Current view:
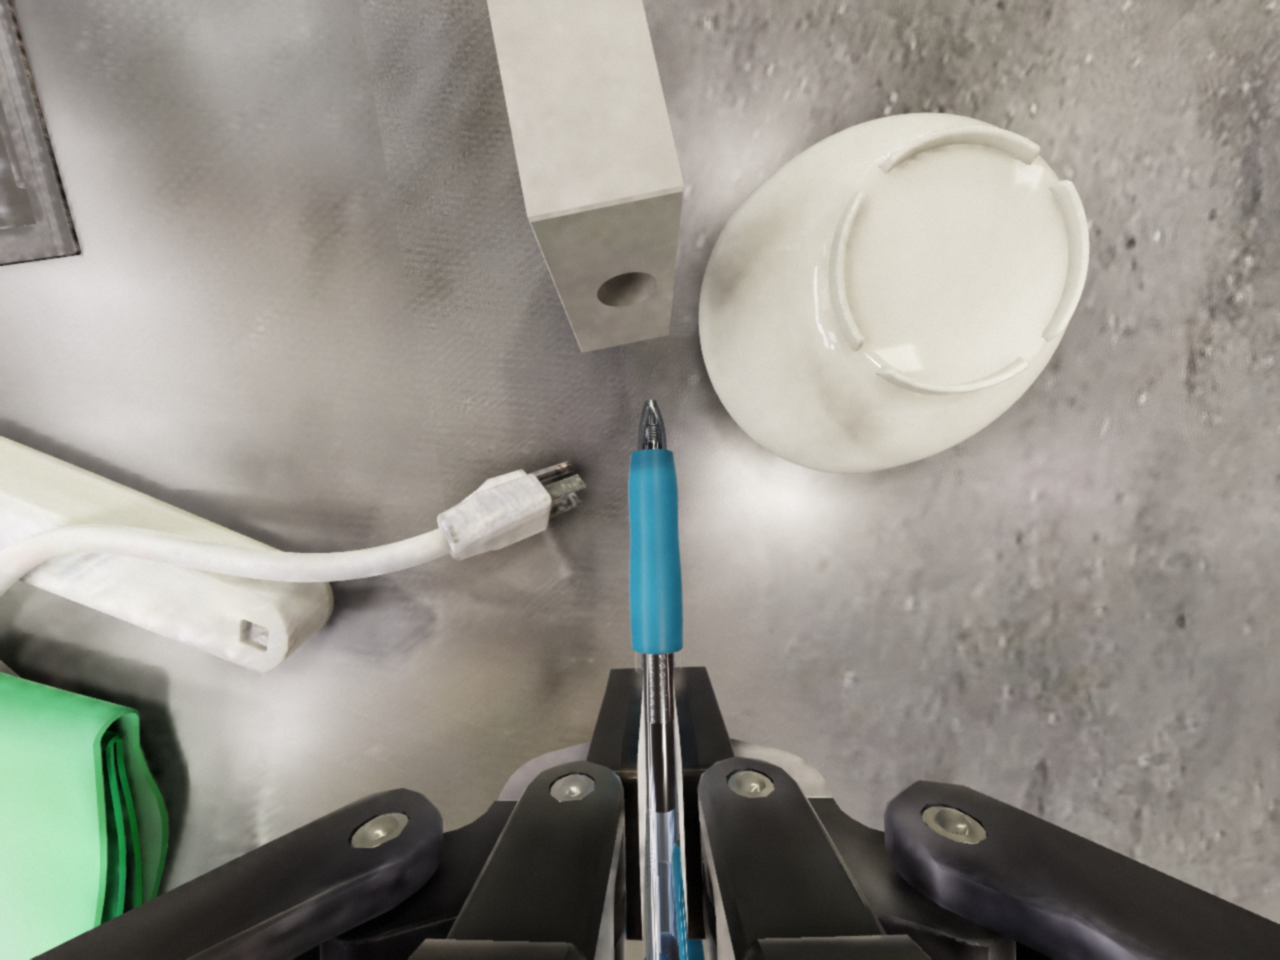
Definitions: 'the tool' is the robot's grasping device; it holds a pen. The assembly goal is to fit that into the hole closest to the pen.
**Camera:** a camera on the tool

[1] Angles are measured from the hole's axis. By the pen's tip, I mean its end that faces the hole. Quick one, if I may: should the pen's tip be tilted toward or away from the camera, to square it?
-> Toward
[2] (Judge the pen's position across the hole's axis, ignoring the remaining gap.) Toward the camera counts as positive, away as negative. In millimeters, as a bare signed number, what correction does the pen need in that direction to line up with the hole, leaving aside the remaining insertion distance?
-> -3.1
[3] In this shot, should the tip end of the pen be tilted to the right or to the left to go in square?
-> It should be tilted to the left.
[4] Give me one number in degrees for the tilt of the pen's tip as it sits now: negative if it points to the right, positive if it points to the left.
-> -10°
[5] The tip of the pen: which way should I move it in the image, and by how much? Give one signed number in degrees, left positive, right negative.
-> 10°
